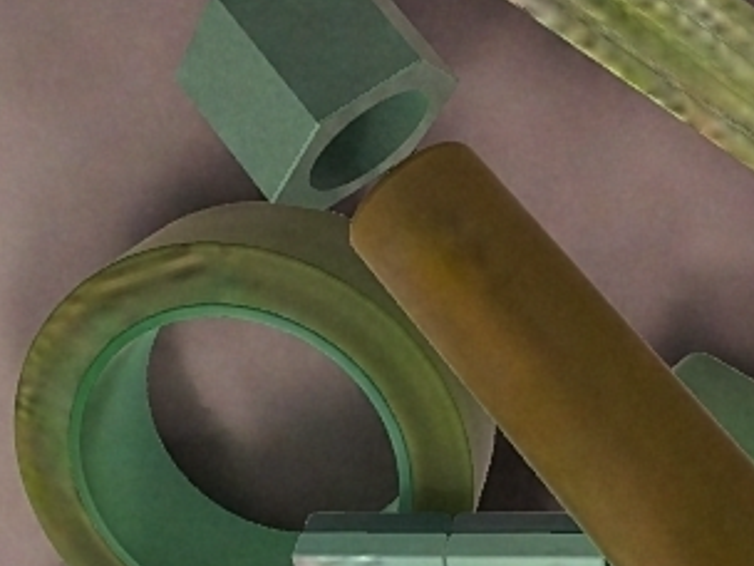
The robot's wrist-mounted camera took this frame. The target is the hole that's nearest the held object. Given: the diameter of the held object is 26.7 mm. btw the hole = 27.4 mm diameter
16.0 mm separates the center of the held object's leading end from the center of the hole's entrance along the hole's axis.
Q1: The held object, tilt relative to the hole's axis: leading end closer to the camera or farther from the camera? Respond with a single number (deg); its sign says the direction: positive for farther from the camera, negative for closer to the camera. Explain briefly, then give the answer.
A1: If it were straight, the held object would be seen about 73° from end-on
It's seen about 66° from end-on
Its back end leans 73 - 66 = 7° closer to the camera, so its leading end points farther from the camera
Answer: 7

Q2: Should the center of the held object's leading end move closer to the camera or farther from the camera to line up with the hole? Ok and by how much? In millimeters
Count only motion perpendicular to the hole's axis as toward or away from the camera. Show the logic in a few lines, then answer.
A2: Leading end at (408, 192), hole at (369, 141)
Gap along the axis ≈ 16.0 mm
Pushed straight in, it lands at (353, 124)
Its miss has a component of 23.4 px closer to the camera
Scale that way ≈ 1.98 px/mm
Offset = 23.4 / 1.98 = 11.8 mm
Answer: 11.8 mm farther
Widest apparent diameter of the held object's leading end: 153 px
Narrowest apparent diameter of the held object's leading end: 61 px
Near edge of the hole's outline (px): (352, 120)
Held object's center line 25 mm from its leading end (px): (498, 298)
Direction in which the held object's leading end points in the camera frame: [-0.62, -0.71, 0.32]
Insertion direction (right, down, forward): [-0.62, -0.76, 0.21]
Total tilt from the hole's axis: 7 deg
